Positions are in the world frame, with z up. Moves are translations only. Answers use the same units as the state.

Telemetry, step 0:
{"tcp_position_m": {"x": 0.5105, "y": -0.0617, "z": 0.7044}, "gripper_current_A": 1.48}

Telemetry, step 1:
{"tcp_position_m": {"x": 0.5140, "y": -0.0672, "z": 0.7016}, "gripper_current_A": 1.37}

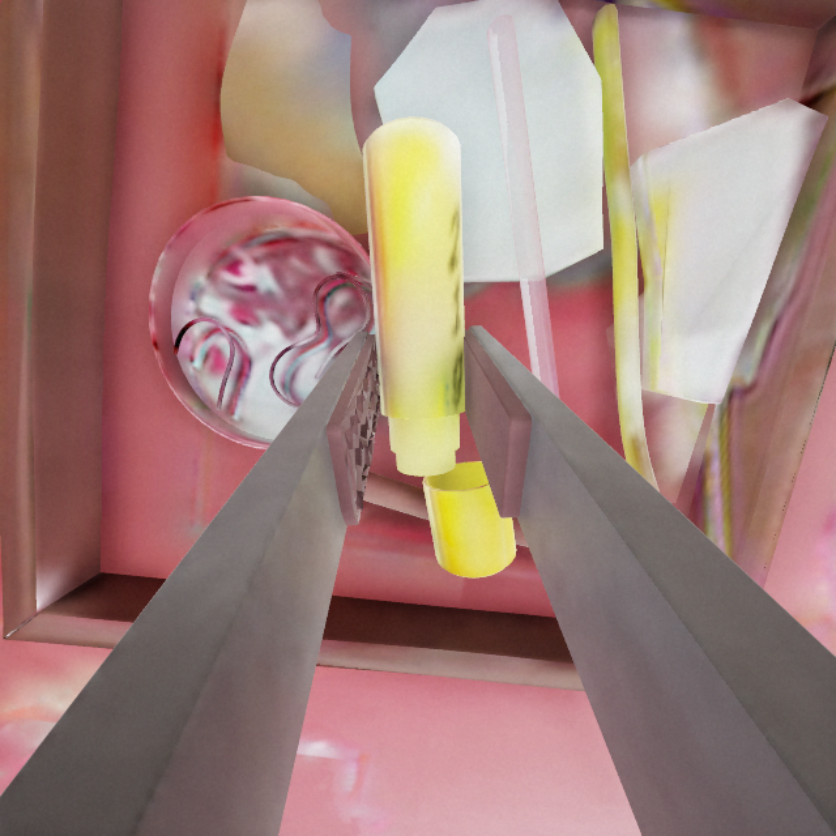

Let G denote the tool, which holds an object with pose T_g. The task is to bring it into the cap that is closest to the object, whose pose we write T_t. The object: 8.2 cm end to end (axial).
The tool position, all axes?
{"x": 0.5140, "y": -0.0672, "z": 0.7016}

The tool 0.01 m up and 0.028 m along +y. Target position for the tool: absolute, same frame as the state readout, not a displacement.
{"x": 0.5140, "y": -0.0392, "z": 0.7116}
